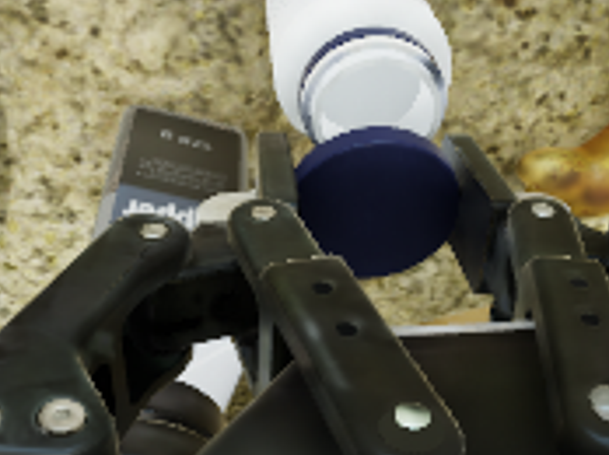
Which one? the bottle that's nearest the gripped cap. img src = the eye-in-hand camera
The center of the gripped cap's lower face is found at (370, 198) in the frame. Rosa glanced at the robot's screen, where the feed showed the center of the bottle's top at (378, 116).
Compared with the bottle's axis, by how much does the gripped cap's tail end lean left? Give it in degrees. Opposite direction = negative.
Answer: 1

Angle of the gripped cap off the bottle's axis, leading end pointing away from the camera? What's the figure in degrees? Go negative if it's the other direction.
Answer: -1

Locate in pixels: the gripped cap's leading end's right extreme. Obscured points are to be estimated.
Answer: (454, 174)

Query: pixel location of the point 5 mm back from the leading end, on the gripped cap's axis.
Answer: (374, 212)

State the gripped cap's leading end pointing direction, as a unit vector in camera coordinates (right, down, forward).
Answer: [-0.04, -0.57, 0.82]

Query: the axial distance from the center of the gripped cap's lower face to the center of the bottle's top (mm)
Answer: 28.4

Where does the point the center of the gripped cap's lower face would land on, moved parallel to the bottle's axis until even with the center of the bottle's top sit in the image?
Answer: (353, 130)
